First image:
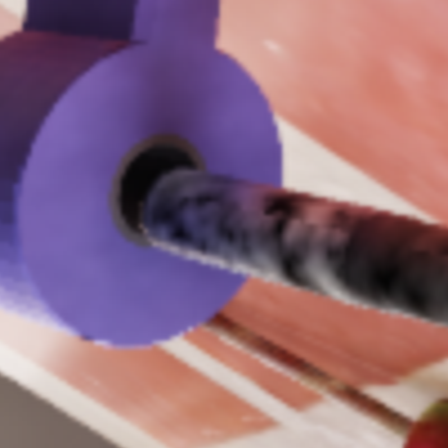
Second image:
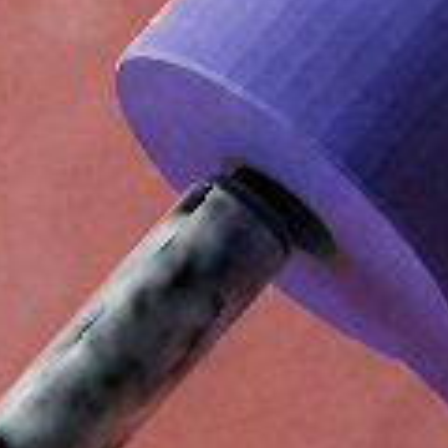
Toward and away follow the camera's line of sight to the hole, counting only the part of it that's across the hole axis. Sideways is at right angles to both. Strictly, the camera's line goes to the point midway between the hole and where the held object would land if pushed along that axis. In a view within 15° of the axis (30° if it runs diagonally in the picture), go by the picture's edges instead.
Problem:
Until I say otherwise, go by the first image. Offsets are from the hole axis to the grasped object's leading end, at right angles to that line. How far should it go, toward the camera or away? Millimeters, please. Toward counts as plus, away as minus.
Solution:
+2 mm

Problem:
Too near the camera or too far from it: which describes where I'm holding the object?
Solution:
Too far from it.

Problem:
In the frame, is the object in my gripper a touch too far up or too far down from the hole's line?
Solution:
down

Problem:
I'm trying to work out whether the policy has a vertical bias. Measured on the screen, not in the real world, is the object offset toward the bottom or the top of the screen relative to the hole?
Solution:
Bottom

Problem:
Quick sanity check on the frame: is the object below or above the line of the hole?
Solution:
Below
